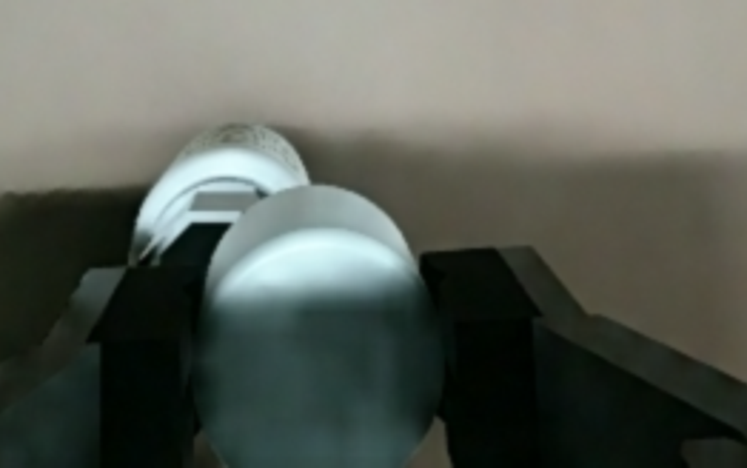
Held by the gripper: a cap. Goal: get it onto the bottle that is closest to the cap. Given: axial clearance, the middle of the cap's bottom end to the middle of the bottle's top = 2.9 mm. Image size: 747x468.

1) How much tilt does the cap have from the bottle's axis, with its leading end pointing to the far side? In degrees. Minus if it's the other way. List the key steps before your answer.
Leading end at (311, 294)
10 mm back along its center line: (317, 344)
If it were straight, that would be at (317, 330)
The difference has a component of 14.1 px to the far side
At about 9.55 px/mm, that's 14.1 / 9.55 = 1.5 mm
Its back end leans asin(1.5 / 10) = 9° that way, so its leading end points to the near side
So: -9
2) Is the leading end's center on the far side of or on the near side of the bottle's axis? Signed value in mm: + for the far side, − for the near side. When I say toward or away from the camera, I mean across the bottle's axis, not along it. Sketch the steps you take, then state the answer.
Leading end at (311, 294), bottle at (215, 299)
Gap along the axis ≈ 2.9 mm
Pushed straight on, it lands at (310, 285)
Its miss has a component of 13.1 px to the near side
Scale that way ≈ 8.0 px/mm
Offset = 13.1 / 8.0 = 1.6 mm
So: -1.6
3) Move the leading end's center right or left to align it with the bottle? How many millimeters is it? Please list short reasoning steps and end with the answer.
Leading end at (311, 294), bottle at (215, 299)
Gap along the axis ≈ 2.9 mm
Pushed straight on, it lands at (310, 285)
Its miss has a component of 94.1 px right
Scale that way ≈ 7.03 px/mm
Offset = 94.1 / 7.03 = 13.4 mm
So: Left, 13.4 mm
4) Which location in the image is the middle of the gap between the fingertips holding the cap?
(314, 306)
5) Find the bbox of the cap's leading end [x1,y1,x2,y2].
[204, 183, 417, 410]
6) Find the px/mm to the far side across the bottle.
8.1
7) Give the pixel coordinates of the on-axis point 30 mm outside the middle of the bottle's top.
(183, 447)
